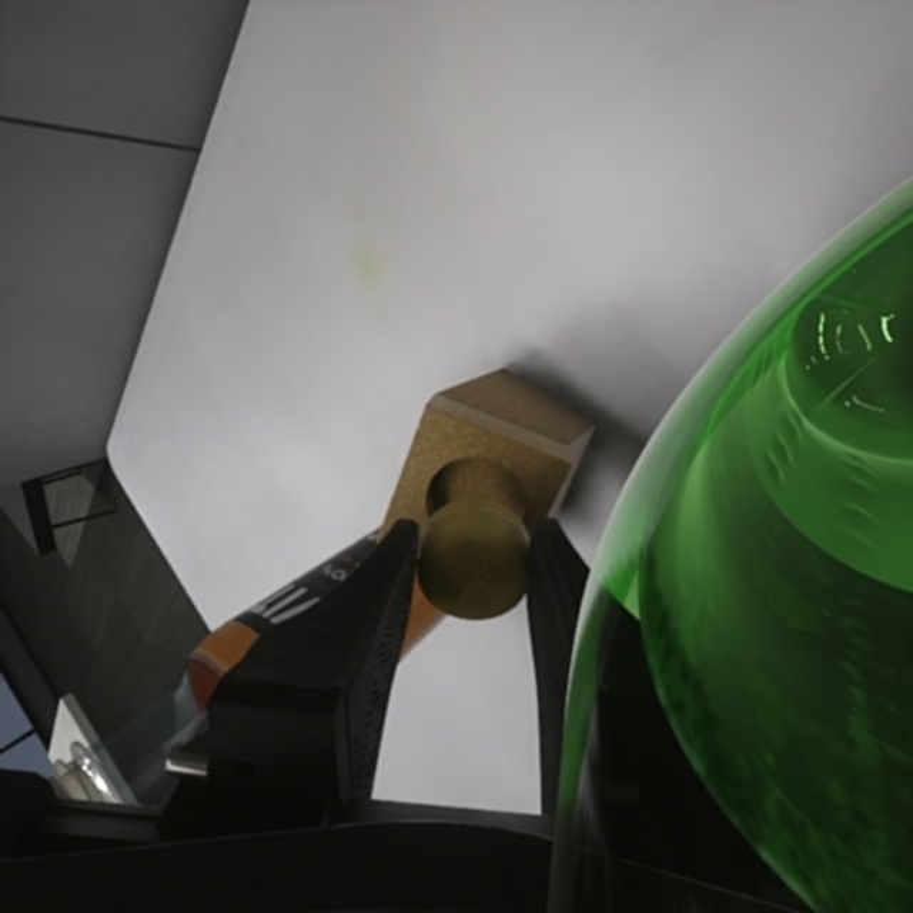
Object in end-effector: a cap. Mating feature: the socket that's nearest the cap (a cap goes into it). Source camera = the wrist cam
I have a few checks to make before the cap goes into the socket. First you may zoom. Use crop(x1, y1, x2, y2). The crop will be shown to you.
crop(380, 400, 600, 620)
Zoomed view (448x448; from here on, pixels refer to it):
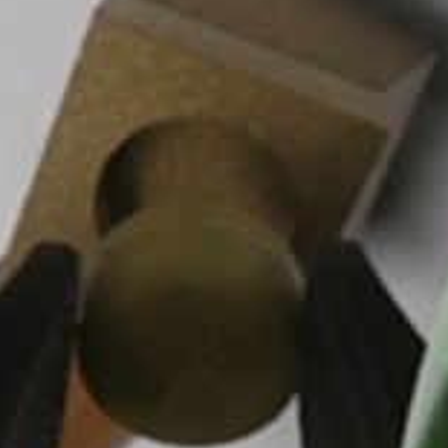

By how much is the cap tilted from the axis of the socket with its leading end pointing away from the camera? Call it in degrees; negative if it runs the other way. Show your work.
If it were straight, the cap would be seen about 29° from end-on
It's seen about 38° from end-on
Its back end leans 38 - 29 = 9° further from the camera, so its leading end points nearer to the camera
So: -9

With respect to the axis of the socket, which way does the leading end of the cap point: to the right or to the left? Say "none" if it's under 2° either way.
Left

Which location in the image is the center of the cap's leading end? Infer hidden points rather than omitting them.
(193, 290)

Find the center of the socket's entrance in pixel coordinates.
(193, 211)

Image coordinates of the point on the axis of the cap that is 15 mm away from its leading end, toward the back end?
(189, 362)

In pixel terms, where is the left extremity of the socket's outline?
(94, 193)

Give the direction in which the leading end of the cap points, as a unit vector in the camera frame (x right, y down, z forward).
[0.07, -0.47, 0.88]

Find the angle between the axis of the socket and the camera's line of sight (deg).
24°

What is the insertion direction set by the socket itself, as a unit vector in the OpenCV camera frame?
[0.12, -0.32, 0.94]

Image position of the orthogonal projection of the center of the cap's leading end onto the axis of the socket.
(178, 289)
